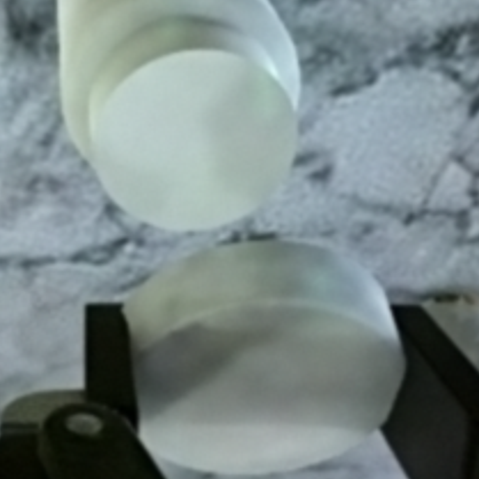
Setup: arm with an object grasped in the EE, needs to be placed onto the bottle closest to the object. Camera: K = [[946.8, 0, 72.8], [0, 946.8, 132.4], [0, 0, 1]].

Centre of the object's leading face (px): x=249, y=334
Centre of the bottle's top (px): x=195, y=145
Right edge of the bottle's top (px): x=297, y=115
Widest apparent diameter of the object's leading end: 277 px
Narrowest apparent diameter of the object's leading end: 174 px
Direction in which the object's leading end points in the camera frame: [-0.01, -0.63, 0.78]
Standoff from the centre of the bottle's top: 36 mm
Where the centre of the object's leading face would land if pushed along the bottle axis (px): x=215, y=218
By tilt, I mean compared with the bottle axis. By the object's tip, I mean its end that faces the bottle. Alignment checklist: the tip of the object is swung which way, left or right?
right
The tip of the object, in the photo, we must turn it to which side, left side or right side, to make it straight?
left
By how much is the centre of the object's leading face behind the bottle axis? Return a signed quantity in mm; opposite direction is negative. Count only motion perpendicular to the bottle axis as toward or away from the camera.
18
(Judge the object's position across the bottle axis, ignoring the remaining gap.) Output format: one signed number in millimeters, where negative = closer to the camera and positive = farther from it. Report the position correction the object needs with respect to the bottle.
-18
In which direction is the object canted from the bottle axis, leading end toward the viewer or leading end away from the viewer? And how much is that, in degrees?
10 deg toward
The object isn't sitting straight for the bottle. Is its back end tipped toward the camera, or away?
Away
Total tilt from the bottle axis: 11 deg
